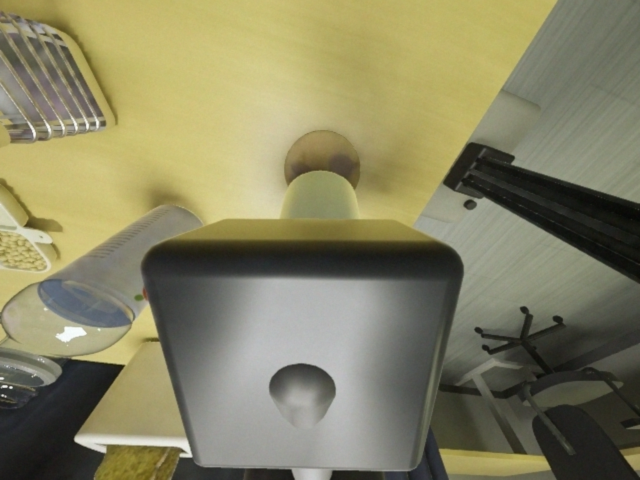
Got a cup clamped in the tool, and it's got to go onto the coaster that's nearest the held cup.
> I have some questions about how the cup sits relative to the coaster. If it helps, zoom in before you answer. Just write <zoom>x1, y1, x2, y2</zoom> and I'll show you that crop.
<zoom>240, 60, 420, 240</zoom>
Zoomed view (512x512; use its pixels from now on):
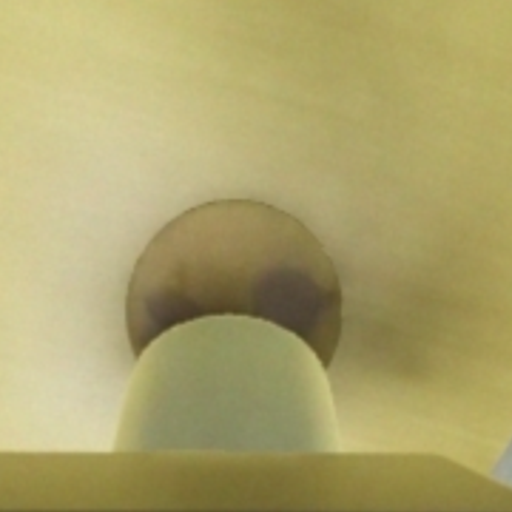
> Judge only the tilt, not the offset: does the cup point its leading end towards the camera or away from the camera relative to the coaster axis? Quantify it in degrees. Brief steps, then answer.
If it were straight, the cup would be seen about 24° from end-on
It's seen about 38° from end-on
Its rear end leans 38 - 24 = 14° away from the camera, so its leading end points towards the camera
=> towards, 14 degrees
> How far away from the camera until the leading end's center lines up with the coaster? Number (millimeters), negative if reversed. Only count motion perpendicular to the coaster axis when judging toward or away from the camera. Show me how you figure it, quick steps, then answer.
Leading end at (228, 405), coaster at (233, 324)
Gap along the axis ≈ 26.5 mm
Pushed straight on, it lands at (228, 380)
Its miss has a component of 55.9 px away from the camera
Scale that way ≈ 2.33 px/mm
Offset = 55.9 / 2.33 = 24.0 mm
=> -24.0
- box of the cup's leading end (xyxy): [129, 313, 327, 474]
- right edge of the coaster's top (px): (343, 324)
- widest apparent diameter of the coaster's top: 223 px
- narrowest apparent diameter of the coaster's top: 218 px
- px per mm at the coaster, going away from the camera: 2.5
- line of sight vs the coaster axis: 16 degrees
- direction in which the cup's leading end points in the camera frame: [0.01, -0.76, 0.65]
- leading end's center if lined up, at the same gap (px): (234, 345)
